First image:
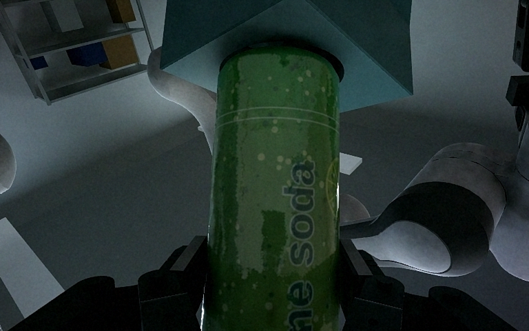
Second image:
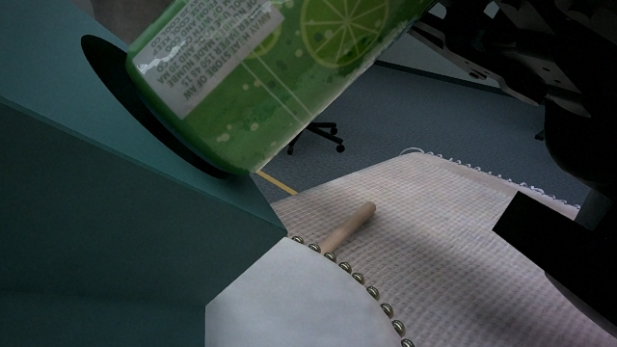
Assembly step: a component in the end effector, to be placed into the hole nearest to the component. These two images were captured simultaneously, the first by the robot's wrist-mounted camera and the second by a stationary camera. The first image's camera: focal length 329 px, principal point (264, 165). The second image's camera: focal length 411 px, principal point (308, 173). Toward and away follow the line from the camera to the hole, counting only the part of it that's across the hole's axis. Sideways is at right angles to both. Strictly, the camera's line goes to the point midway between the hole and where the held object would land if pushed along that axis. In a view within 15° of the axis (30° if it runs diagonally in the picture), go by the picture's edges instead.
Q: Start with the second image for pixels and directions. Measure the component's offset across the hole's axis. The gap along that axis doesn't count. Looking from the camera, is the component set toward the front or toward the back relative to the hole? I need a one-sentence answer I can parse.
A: It is set toward the back.
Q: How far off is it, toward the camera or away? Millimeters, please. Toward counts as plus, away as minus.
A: -1 mm
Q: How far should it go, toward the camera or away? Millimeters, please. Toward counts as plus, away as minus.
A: +1 mm
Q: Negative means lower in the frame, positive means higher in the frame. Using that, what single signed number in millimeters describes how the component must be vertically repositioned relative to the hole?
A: +8 mm
